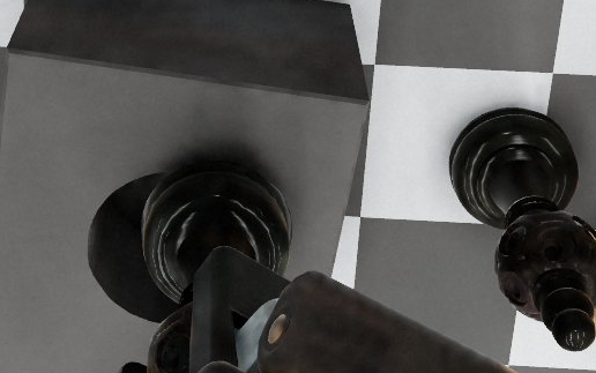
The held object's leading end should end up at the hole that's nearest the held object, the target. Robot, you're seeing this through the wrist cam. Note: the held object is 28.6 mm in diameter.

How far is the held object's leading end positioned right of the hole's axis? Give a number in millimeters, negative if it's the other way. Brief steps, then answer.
Leading end at x=217, y=225, hole at x=176, y=250
Gap along the axis ≈ 3.7 mm
Pushed straight in, it lands at x=217, y=215
Its miss has a component of 39.2 px right
Scale that way ≈ 5.16 px/mm
Offset = 39.2 / 5.16 = 7.6 mm
Answer: 7.6
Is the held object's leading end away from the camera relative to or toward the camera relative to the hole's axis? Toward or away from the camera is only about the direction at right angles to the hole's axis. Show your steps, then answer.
Leading end at x=217, y=225, hole at x=176, y=250
Gap along the axis ≈ 3.7 mm
Pushed straight in, it lands at x=217, y=215
Its miss has a component of 37.9 px toward the camera
Scale that way ≈ 4.46 px/mm
Offset = 37.9 / 4.46 = 8.5 mm
Answer: toward
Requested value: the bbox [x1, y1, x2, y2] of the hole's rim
[87, 172, 264, 325]
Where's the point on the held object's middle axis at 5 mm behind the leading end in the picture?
x=216, y=239
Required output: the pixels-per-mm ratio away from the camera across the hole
4.4
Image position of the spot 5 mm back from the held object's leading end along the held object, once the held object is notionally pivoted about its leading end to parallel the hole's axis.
x=216, y=239
